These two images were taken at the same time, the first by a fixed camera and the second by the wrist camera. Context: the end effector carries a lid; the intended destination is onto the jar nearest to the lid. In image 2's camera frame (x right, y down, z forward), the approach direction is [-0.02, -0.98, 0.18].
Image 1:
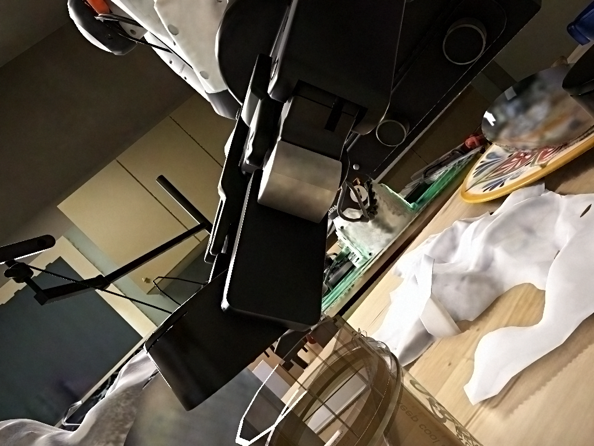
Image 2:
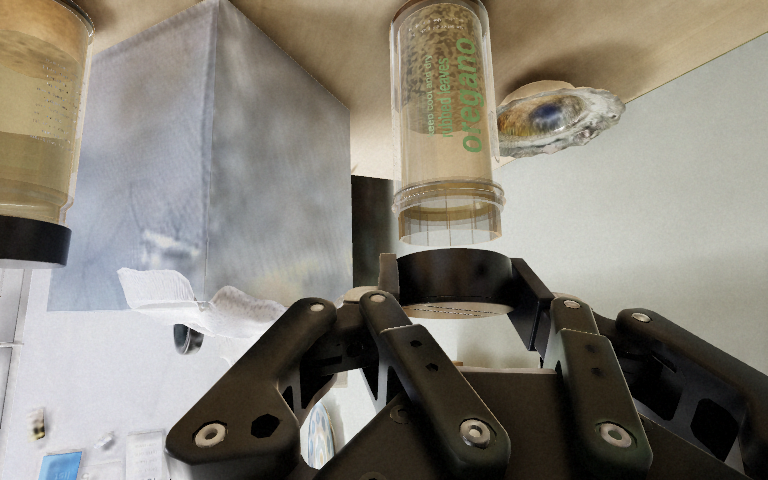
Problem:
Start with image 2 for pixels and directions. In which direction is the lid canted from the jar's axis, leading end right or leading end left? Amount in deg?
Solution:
0°
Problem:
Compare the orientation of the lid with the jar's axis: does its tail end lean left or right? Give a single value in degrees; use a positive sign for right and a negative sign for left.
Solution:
0
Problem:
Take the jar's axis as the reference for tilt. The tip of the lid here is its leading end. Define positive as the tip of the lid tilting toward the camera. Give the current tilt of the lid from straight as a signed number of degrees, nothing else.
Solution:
-9
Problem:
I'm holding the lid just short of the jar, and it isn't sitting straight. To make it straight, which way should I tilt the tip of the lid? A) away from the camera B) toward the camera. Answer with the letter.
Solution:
B
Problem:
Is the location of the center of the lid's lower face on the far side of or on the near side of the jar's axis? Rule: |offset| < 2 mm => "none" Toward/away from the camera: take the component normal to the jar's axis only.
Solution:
none
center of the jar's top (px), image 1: (290, 373)
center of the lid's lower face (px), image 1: (261, 344)
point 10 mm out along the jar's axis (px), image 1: (265, 348)
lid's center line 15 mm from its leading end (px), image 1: (229, 303)
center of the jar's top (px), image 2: (449, 239)
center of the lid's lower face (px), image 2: (449, 265)
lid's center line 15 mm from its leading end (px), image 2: (451, 300)
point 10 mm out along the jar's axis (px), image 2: (450, 262)
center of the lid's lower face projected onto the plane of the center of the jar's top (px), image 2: (448, 239)
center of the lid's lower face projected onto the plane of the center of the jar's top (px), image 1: (290, 372)
